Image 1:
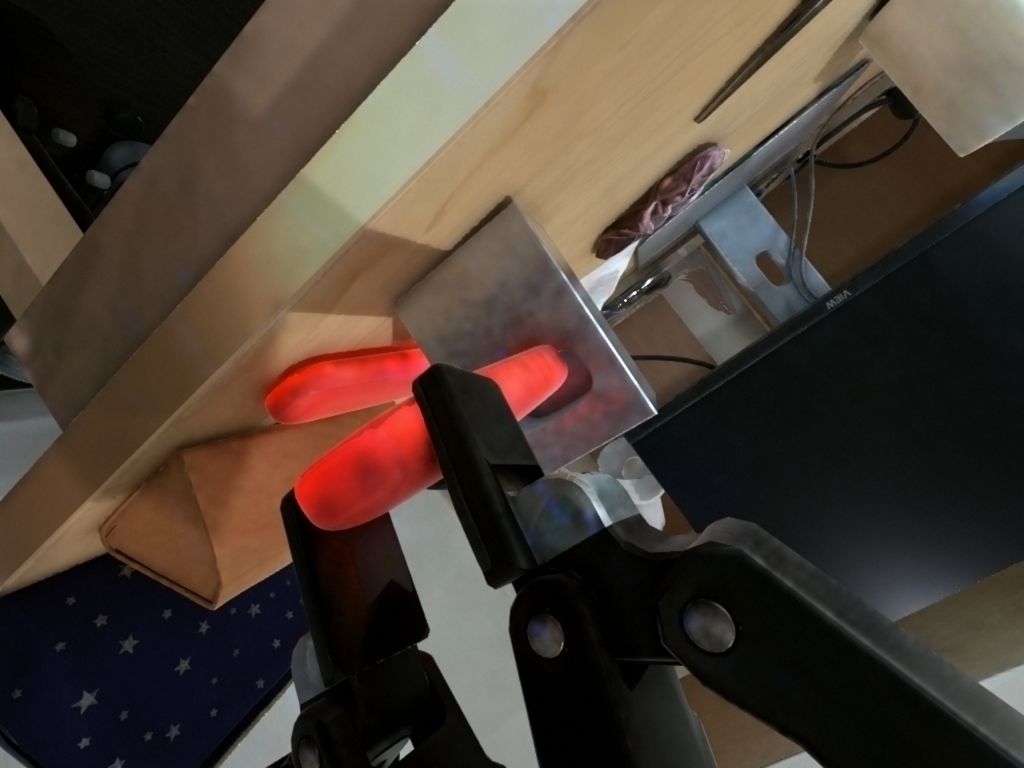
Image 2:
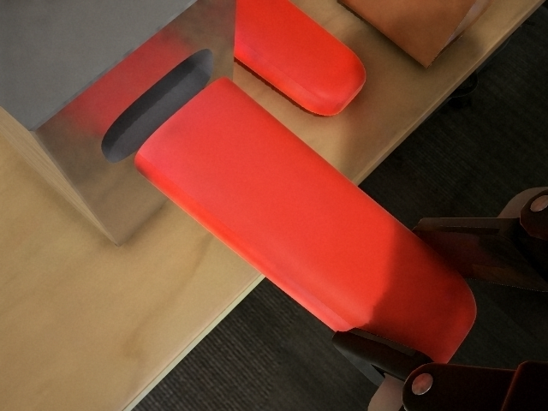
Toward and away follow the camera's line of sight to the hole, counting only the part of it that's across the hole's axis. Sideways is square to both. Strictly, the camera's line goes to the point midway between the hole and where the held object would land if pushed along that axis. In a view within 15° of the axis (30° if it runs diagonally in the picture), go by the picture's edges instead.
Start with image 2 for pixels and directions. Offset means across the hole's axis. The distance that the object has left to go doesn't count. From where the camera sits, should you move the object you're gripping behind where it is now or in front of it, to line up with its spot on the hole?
In front
